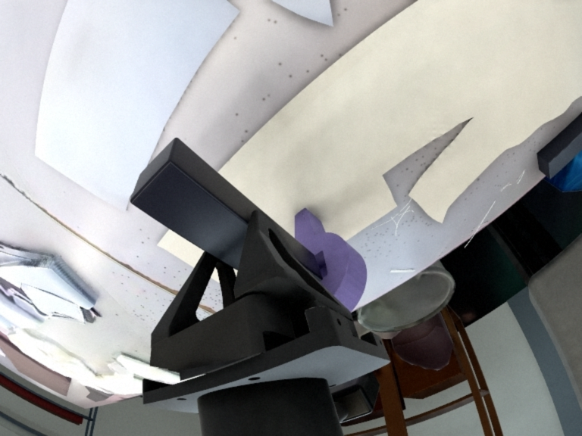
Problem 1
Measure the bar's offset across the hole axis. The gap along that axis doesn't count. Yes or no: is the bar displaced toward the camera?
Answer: Yes

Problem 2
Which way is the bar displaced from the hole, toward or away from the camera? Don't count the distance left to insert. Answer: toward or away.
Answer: toward

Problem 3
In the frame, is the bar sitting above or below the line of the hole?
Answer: Below

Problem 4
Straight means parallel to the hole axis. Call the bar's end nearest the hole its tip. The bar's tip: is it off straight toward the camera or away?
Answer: Away, by 13°.
